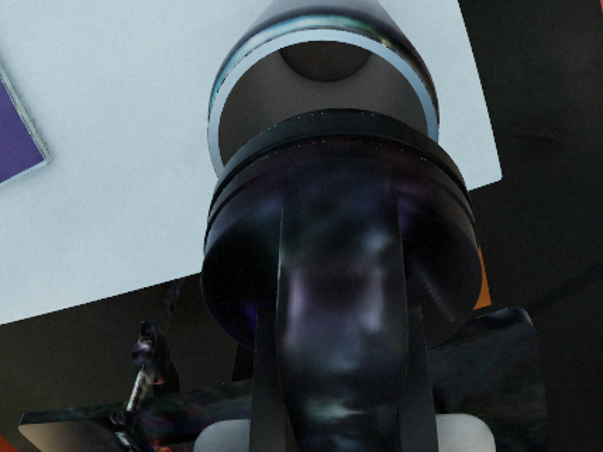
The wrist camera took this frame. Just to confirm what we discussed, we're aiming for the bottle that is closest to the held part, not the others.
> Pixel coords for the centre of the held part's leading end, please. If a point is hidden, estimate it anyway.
[340, 204]

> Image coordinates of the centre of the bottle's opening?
[322, 144]

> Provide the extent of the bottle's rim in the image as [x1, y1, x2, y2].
[218, 40, 428, 232]

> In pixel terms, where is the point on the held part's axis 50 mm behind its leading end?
[342, 342]

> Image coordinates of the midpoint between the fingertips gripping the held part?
[341, 327]

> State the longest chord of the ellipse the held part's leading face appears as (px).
221 px

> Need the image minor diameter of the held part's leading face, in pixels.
168 px

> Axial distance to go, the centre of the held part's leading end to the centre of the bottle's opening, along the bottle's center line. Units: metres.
0.0173 m

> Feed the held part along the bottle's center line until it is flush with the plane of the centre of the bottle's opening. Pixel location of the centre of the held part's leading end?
[339, 178]

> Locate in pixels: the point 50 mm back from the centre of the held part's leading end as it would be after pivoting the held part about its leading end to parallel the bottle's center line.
[344, 316]

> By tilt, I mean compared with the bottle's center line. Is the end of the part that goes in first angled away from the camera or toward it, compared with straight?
toward

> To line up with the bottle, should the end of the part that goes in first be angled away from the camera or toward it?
away

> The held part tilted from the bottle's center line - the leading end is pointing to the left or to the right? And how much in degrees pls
0 deg

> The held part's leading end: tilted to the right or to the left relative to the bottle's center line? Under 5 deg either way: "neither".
neither

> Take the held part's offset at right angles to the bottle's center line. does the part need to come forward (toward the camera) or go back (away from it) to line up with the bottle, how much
forward, 12.8 mm
